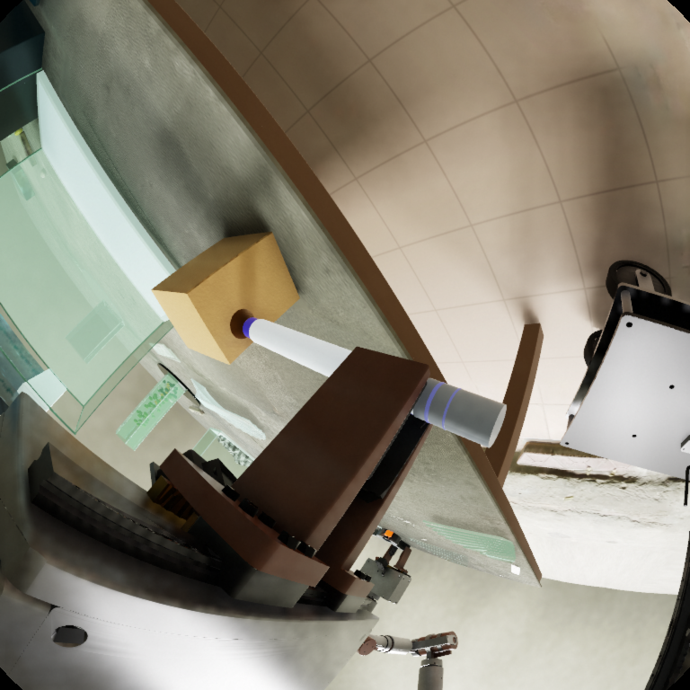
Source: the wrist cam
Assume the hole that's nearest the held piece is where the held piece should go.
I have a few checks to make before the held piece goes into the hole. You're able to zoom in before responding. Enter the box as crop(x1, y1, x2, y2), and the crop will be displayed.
crop(200, 270, 310, 380)
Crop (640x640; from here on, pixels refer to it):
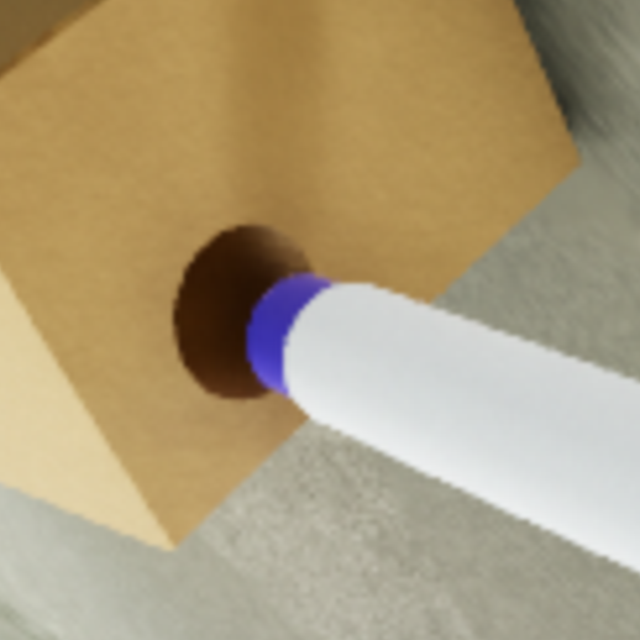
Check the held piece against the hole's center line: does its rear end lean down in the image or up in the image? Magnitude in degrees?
Down, 6°
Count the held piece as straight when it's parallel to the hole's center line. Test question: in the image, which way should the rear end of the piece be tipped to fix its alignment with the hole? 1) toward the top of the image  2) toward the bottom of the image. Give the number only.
1
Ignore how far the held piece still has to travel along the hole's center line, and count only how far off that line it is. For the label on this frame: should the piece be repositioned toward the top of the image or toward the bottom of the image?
Top
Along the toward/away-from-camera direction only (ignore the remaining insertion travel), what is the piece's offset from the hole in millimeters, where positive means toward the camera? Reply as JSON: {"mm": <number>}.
{"mm": -3.4}
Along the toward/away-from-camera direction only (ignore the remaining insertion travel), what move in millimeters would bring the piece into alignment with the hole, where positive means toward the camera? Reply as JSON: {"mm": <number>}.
{"mm": 3.4}
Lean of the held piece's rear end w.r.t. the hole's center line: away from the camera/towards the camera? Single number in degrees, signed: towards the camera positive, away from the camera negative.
+4
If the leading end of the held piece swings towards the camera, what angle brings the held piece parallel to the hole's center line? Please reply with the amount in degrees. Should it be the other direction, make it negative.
+4
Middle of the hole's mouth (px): (247, 312)
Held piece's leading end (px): (297, 333)
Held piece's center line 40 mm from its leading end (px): (571, 447)
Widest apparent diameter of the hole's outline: 179 px
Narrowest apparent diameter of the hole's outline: 143 px
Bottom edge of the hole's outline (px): (228, 400)
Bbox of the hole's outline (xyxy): [173, 223, 318, 400]
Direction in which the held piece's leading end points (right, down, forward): [-0.73, -0.25, 0.63]
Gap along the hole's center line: 3.5 mm
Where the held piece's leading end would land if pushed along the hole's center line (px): (274, 328)
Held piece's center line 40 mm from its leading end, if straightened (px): (608, 402)
